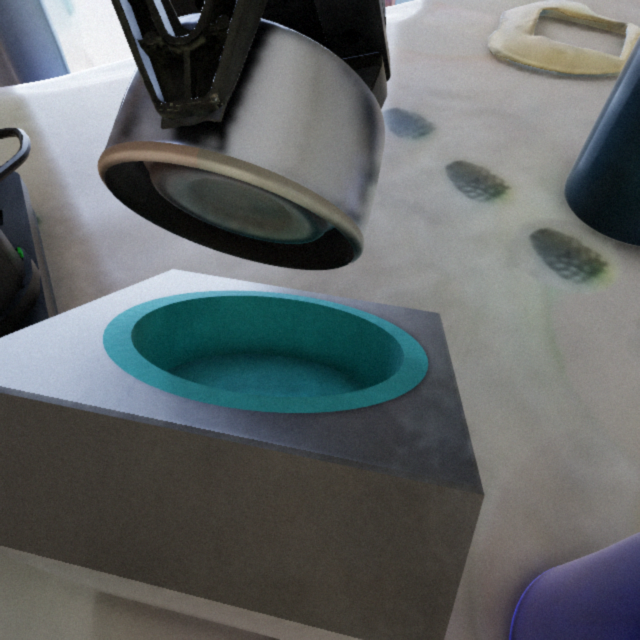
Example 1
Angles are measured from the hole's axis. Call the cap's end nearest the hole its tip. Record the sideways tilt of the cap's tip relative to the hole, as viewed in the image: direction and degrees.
Left, 11°
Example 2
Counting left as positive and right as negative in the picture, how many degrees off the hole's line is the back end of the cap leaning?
-11°
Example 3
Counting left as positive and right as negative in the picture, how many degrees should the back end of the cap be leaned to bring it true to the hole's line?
11°
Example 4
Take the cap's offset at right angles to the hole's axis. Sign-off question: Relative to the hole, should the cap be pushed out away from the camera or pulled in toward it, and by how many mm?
In toward the camera, 6.2 mm
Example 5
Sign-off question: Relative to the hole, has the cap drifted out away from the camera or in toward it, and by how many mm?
Out away from the camera, 6.2 mm
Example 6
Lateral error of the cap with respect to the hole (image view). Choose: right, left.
Left
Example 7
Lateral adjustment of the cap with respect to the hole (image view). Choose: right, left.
Right
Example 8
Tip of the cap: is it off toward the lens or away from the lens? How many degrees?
Toward the lens, 25°
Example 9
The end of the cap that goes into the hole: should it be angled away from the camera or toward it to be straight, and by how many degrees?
Away from the camera, 25°
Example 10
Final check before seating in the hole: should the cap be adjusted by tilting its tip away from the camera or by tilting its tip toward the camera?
It should be adjusted by tilting its tip 25° away from the camera.
